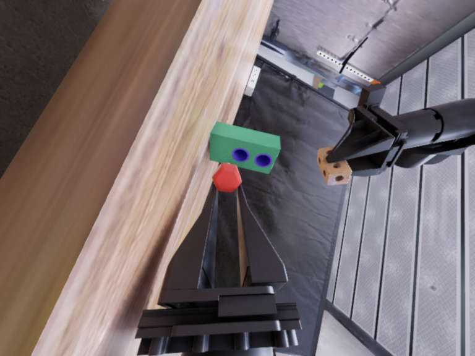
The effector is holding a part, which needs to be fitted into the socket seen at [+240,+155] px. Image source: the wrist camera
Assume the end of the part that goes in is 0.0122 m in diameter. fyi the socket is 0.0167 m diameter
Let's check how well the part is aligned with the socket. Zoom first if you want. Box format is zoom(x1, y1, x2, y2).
zoom(190, 120, 290, 220)
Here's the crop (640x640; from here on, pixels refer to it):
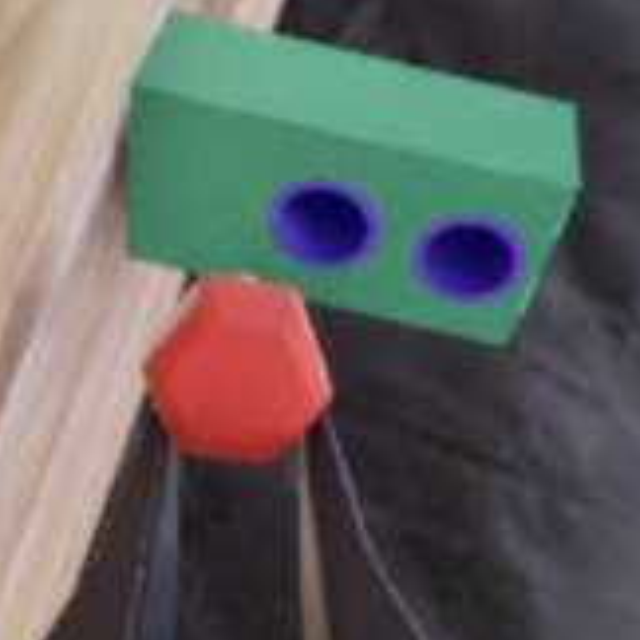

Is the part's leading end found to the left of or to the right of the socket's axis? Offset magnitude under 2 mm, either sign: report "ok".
left

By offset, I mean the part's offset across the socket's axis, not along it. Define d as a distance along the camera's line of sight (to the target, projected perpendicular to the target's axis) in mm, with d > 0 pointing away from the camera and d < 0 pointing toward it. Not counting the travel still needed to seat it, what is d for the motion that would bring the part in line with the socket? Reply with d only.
-3.7

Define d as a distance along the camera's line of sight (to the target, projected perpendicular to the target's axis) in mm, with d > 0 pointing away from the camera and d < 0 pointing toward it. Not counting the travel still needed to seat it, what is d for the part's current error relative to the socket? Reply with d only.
3.7

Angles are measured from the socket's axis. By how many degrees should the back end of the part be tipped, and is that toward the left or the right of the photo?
7°, toward the left.

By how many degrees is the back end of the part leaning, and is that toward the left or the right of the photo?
7°, toward the right.

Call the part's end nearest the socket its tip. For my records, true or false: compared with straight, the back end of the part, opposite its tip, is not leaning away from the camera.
True

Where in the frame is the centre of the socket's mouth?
(322, 226)

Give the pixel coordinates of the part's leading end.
(235, 305)

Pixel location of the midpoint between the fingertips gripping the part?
(245, 426)

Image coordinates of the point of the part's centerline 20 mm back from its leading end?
(236, 349)

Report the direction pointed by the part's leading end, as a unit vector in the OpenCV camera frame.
[-0.08, -0.39, 0.92]

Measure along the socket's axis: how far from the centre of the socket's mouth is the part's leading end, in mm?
22.2 mm

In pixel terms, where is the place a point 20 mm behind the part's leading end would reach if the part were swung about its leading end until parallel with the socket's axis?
(207, 393)

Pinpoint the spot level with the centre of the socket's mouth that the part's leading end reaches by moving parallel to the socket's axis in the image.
(260, 225)
